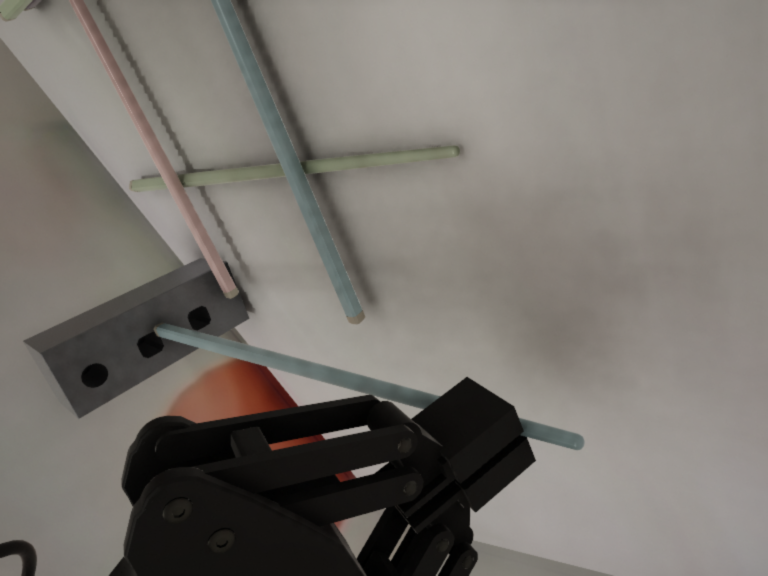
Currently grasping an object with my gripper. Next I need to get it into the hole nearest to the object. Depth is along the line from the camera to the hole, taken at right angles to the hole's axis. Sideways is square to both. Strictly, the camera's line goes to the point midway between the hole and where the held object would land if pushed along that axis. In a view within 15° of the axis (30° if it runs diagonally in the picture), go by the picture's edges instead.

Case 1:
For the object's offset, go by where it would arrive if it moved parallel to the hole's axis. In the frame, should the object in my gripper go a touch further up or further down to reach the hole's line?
down

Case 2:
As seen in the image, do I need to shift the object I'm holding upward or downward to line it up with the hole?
downward

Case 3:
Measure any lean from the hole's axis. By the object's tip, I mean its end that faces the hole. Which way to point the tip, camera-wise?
Toward the camera.

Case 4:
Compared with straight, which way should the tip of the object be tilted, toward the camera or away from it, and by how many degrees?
Toward the camera, 4°

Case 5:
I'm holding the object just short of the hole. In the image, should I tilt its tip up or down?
Up
